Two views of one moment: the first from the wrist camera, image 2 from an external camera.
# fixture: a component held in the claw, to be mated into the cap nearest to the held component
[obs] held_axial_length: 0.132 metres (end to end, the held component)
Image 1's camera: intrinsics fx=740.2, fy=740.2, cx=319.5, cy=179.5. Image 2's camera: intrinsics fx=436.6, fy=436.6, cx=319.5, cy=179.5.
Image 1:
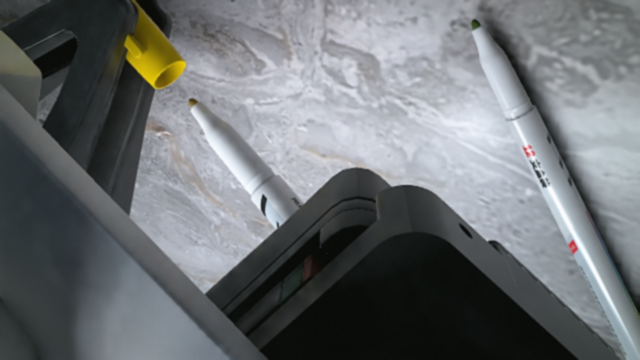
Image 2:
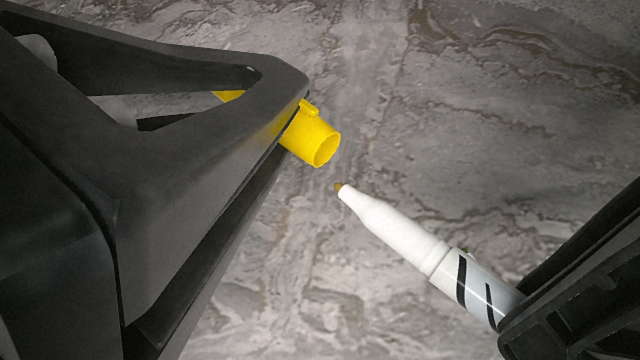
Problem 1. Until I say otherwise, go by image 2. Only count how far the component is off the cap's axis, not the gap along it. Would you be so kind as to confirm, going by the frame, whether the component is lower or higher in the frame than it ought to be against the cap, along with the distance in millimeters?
Lower, 6 mm
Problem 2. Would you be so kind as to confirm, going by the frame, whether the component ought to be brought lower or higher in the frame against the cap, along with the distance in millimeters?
Higher, 6 mm
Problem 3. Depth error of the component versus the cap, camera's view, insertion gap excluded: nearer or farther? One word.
farther
